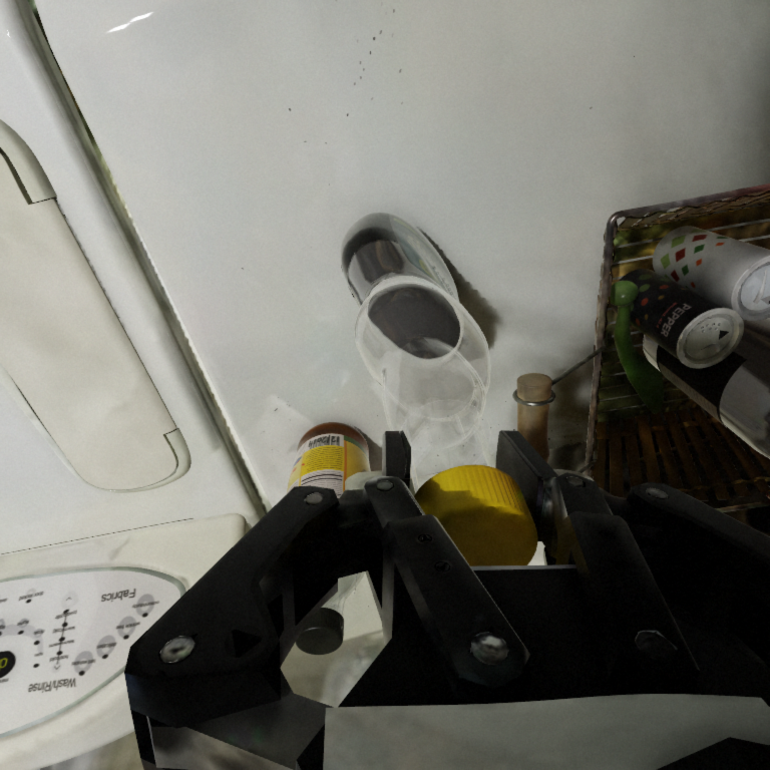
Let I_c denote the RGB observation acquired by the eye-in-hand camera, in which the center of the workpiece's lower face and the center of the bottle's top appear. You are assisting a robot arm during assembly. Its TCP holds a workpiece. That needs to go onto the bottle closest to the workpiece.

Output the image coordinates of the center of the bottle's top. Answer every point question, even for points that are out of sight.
(453, 474)

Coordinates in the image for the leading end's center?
(466, 508)

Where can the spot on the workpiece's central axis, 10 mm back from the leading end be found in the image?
(473, 533)

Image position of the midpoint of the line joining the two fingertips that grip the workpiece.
(450, 453)

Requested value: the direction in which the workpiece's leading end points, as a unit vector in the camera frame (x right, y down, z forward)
[-0.05, -0.49, 0.87]

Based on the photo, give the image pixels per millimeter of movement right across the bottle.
3.1

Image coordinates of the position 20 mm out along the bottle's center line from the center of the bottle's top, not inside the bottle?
(466, 521)

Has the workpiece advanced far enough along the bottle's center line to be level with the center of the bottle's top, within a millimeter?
no

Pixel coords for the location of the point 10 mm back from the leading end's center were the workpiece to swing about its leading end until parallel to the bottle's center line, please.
(473, 533)

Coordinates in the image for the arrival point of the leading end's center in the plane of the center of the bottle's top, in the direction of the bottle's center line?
(459, 483)

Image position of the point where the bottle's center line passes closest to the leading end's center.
(460, 498)

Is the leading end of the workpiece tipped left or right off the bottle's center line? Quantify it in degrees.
0°

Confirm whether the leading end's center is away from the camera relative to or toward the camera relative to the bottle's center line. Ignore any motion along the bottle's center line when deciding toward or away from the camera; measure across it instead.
away

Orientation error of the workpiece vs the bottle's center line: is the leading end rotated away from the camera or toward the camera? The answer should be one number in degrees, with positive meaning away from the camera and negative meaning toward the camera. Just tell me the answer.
1

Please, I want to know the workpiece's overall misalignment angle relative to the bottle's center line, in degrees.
1
